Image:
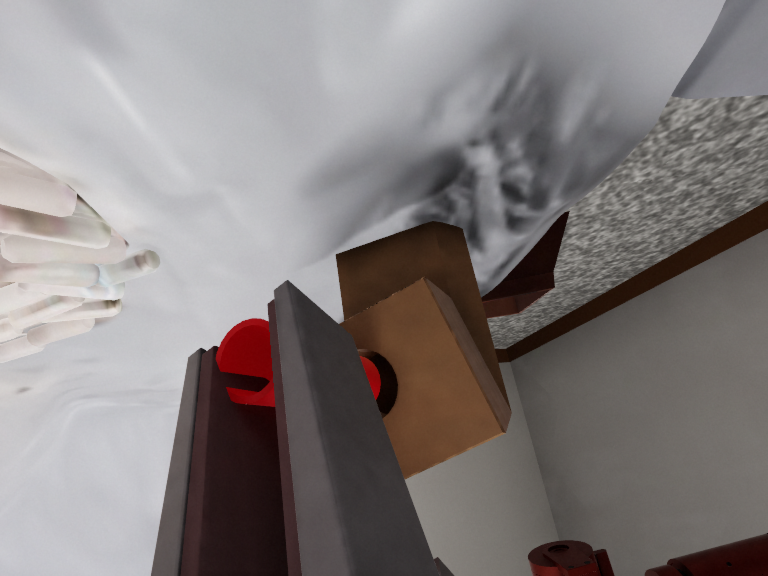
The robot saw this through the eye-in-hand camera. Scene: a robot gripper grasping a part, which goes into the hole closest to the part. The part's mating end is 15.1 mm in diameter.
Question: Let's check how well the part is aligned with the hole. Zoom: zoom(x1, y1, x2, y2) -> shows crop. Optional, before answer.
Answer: zoom(170, 280, 400, 510)
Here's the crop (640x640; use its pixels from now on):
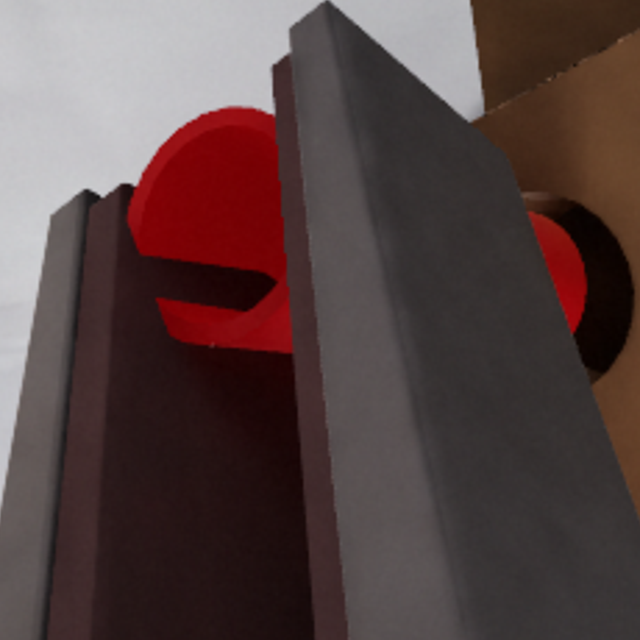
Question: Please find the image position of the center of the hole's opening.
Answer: [534, 296]
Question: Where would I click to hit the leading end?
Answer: [517, 291]
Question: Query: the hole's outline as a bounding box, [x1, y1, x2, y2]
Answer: [438, 192, 634, 404]
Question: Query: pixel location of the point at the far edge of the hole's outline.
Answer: [439, 311]
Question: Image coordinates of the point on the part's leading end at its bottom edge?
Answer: [523, 373]
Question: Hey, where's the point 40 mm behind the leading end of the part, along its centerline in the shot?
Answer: [256, 231]
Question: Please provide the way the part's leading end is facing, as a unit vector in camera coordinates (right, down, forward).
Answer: [0.38, 0.28, 0.88]
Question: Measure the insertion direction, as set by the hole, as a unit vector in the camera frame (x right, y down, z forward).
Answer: [0.29, 0.15, 0.94]
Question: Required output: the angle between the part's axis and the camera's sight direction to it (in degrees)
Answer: 27°
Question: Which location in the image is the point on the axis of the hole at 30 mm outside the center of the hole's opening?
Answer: [398, 318]
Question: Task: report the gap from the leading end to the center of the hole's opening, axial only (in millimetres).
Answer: 3.0 mm
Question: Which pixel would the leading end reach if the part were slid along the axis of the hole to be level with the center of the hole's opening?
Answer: [528, 290]
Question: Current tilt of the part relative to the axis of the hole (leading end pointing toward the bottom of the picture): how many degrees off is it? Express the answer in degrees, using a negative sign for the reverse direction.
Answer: 9
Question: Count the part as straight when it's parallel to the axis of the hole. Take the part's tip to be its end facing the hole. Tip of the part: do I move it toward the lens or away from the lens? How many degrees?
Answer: Away from the lens, 5°
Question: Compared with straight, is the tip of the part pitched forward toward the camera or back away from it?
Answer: The tip is pitched forward toward the camera.
